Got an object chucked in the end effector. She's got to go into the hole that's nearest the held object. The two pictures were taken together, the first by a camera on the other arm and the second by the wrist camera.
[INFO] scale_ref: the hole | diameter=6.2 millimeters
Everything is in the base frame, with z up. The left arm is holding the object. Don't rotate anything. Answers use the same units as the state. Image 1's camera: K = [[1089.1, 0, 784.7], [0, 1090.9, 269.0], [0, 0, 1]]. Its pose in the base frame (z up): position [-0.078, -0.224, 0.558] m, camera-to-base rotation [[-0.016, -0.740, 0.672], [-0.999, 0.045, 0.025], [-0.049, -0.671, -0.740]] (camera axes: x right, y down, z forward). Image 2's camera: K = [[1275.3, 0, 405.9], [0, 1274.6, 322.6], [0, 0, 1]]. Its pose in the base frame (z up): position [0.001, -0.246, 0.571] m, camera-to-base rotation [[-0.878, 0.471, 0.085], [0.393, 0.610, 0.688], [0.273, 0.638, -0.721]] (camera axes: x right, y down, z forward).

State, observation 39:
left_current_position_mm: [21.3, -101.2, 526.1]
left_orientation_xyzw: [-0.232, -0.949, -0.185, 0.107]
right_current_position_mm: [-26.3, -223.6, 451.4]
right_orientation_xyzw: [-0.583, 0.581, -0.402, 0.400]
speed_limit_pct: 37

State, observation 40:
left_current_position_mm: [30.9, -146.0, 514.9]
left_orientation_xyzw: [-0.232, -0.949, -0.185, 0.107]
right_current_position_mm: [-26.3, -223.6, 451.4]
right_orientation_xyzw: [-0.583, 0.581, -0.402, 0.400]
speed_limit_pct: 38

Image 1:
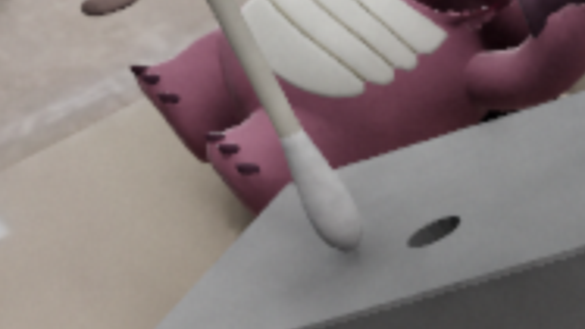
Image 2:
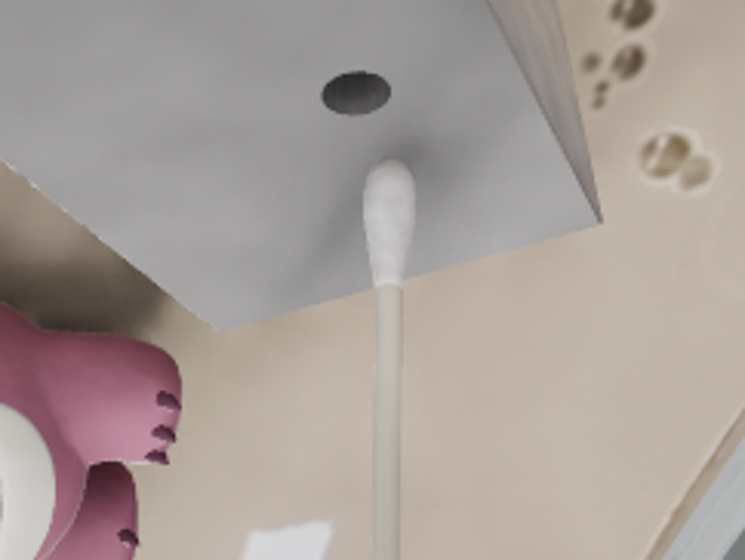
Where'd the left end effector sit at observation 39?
[21.3, -101.2, 526.1]
